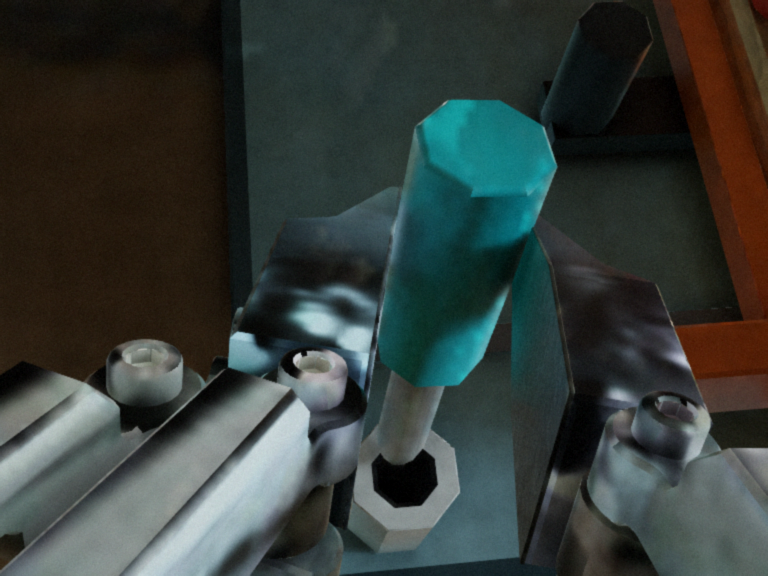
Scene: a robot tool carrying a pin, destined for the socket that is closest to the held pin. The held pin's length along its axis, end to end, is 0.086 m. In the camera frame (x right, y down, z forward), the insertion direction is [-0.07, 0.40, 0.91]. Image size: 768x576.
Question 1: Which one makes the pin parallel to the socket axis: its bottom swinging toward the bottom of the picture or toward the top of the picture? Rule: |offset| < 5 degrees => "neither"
up
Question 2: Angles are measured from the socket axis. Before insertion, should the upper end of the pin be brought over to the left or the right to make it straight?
left
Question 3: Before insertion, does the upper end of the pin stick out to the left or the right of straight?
right
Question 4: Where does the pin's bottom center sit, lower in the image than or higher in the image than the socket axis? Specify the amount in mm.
higher, 3 mm
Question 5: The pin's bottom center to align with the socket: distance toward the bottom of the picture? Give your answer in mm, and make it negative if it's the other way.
3
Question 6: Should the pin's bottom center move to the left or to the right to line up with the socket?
right
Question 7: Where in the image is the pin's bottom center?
[396, 453]
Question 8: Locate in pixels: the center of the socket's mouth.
[404, 474]
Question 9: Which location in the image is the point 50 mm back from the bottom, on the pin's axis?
[438, 309]
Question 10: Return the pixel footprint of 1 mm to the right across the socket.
4.9
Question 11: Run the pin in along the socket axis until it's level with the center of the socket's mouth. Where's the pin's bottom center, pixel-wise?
[394, 457]
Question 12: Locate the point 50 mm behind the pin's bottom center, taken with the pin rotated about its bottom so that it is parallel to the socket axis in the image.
[422, 377]
